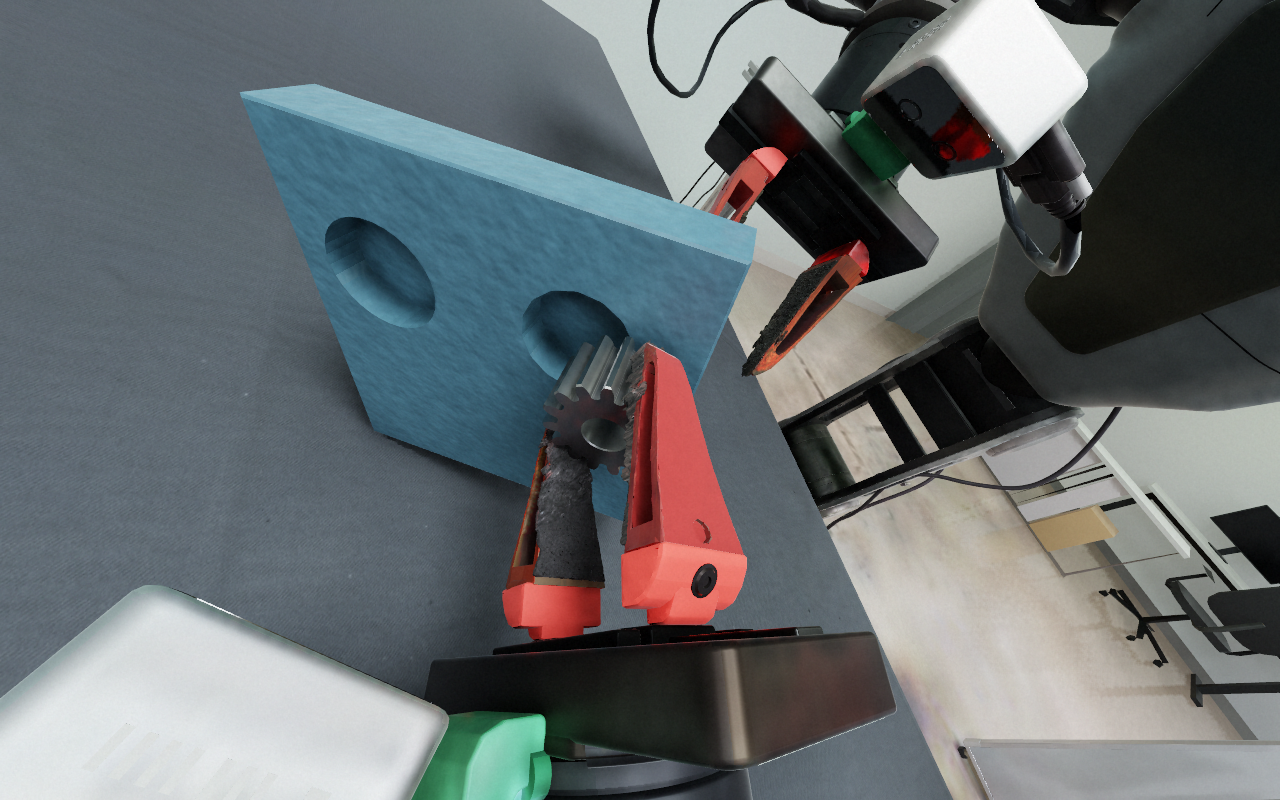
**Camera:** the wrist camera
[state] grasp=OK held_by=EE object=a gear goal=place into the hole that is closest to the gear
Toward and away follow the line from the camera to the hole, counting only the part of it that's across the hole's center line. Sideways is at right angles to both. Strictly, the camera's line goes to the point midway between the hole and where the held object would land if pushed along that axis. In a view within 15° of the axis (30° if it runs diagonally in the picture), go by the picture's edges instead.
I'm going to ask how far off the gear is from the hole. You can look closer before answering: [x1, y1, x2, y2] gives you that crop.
[440, 150, 810, 520]
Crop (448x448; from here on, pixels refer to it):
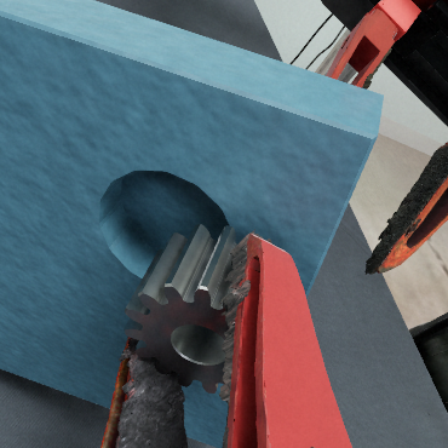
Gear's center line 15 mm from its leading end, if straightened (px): x=208, y=316
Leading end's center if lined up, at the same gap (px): x=159, y=246
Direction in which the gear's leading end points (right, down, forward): [0.22, -0.68, 0.70]
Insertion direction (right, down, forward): [0.26, -0.65, 0.71]
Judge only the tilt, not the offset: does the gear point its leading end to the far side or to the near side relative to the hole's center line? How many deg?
Near side, 1°
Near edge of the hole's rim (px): x=191, y=182
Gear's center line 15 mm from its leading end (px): x=210, y=318
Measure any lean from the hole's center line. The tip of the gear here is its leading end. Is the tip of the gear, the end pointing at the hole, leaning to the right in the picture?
No
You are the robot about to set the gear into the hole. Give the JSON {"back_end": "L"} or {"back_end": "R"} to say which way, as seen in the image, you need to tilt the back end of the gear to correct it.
{"back_end": "L"}
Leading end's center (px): x=223, y=282
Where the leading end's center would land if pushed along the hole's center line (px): x=228, y=272
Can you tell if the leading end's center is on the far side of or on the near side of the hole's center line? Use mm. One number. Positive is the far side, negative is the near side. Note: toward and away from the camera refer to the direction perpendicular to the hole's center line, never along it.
0
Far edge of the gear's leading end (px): x=197, y=321
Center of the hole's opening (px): x=165, y=236
